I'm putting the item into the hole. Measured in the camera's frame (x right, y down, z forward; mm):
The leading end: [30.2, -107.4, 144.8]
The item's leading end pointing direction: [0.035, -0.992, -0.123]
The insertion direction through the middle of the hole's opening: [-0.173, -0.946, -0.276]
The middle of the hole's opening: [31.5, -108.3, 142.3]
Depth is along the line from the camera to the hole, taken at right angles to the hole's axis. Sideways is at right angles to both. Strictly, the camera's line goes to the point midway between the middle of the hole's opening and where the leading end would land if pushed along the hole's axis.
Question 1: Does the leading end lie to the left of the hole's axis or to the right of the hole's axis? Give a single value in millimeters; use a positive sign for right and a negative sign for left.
-2
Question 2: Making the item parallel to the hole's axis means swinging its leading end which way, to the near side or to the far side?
near side
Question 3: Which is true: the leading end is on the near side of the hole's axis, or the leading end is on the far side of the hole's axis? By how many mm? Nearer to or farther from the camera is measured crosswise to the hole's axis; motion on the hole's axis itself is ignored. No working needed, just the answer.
far side, 2 mm
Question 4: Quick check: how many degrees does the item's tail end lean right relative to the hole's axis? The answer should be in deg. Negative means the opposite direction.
-9.3
